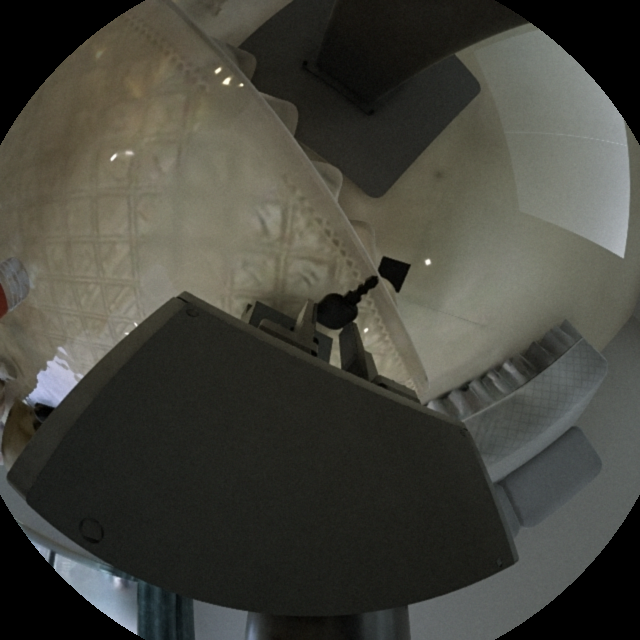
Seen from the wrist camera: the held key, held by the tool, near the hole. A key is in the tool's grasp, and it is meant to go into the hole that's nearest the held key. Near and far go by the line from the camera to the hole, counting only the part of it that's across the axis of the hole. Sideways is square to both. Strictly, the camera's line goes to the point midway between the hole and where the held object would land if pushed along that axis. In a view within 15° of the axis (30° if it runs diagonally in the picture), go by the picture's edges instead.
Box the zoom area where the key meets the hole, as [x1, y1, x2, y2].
[250, 220, 440, 410]
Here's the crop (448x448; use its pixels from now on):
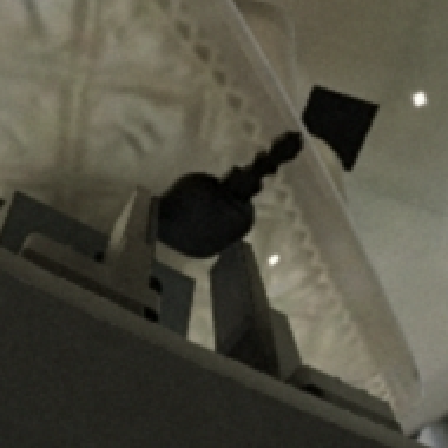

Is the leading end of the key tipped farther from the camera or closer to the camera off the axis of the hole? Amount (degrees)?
7° farther

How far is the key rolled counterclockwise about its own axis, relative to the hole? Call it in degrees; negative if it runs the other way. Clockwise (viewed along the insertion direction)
-7

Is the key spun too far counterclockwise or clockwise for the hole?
Clockwise

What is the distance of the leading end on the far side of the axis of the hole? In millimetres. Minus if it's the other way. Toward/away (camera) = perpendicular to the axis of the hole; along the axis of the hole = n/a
+7.7

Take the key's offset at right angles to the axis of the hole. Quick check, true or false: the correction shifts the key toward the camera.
True

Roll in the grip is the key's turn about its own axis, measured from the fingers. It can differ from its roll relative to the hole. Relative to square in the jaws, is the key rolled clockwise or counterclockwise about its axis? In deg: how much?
1° clockwise

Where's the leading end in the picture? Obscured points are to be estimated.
[171, 240]

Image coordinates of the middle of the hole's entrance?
[128, 276]

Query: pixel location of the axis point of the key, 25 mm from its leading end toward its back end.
[210, 208]

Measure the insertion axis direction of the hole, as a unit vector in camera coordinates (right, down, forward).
[-0.56, 0.38, 0.74]

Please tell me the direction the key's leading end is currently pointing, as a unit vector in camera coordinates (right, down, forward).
[-0.45, 0.37, 0.81]

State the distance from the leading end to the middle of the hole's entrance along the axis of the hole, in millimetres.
19.8

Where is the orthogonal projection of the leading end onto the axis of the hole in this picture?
[160, 256]

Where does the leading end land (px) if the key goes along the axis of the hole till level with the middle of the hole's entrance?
[139, 261]

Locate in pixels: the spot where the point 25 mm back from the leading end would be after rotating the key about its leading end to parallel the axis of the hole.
[219, 208]
